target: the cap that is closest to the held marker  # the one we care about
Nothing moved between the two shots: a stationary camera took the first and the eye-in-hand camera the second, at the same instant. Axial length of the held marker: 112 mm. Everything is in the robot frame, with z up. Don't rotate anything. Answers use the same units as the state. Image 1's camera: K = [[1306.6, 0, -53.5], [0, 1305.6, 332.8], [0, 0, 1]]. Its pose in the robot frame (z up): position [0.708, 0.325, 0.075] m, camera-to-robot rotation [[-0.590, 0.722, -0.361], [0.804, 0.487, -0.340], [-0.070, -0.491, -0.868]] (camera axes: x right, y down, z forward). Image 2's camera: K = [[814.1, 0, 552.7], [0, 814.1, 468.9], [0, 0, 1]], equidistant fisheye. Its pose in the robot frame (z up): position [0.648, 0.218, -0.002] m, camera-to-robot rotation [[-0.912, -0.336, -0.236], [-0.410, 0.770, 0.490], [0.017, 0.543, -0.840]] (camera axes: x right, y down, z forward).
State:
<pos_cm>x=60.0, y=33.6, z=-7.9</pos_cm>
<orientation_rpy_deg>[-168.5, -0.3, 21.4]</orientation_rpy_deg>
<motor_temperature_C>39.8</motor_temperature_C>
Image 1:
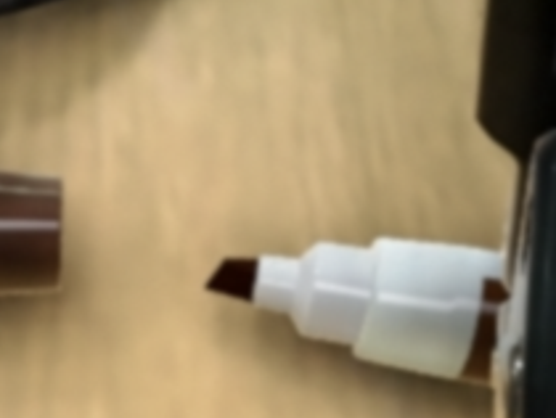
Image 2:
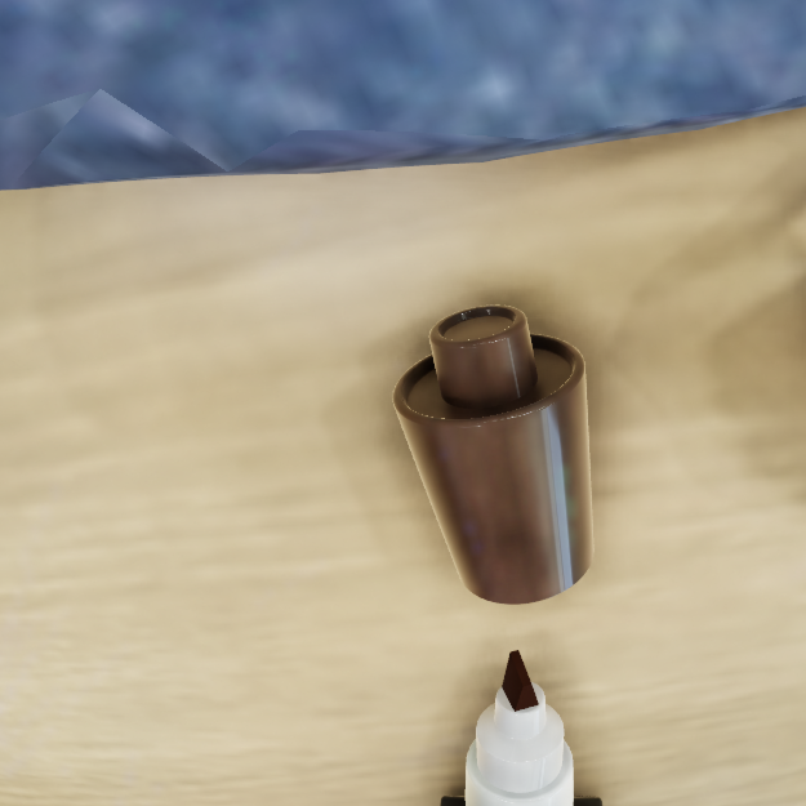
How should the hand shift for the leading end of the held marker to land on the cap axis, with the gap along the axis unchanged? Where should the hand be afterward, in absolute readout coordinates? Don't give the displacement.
x=59.7, y=33.4, z=-7.6
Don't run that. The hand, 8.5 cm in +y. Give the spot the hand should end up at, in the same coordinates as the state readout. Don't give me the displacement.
x=60.0, y=42.1, z=-7.9
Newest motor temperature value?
39.8 C
